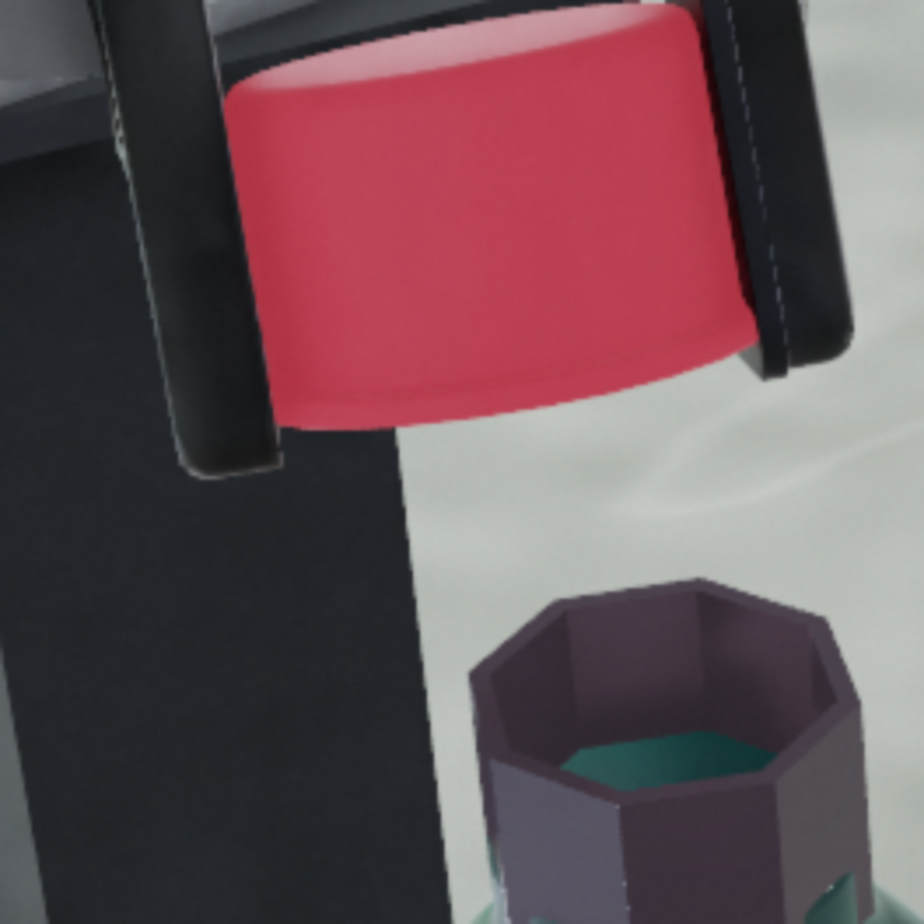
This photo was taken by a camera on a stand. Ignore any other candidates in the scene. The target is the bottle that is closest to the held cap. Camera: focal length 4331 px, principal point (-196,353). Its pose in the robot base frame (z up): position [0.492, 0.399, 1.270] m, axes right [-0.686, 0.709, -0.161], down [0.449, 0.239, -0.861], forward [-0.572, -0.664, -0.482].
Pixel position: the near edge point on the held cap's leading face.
(501,417)
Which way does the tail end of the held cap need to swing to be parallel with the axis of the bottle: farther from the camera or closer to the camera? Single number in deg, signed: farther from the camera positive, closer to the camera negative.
-21
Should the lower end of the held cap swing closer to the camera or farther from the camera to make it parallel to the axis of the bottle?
farther
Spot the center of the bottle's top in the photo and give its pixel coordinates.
(658,685)
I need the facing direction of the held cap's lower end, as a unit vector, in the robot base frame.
[0.23, 0.28, -0.93]
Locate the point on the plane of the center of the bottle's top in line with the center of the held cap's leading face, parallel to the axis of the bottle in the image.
(541,701)
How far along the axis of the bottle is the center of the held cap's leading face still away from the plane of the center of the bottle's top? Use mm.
25.6 mm
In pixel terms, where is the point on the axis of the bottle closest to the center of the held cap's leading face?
(631,352)
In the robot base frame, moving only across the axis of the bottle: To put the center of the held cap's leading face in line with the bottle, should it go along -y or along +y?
+y
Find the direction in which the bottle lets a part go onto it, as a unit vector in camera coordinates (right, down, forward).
[0.16, 0.86, 0.48]
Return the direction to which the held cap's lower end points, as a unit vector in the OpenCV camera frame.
[0.19, 0.97, 0.13]
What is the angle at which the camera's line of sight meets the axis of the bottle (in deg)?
55°
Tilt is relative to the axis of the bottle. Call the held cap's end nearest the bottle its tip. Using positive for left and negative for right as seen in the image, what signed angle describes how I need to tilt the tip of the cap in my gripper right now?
5°
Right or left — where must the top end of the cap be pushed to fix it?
It must be pushed to the right.
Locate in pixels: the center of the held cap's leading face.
(509,369)
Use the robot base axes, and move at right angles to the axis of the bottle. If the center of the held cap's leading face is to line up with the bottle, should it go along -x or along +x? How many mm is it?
-x, 5.3 mm
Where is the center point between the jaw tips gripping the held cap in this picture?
(512,404)
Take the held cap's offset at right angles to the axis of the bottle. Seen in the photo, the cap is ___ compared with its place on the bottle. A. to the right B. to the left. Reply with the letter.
B
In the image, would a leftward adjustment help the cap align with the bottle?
No
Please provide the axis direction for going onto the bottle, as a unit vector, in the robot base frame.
[0.00, 0.00, -1.00]
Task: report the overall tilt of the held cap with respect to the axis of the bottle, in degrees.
21°
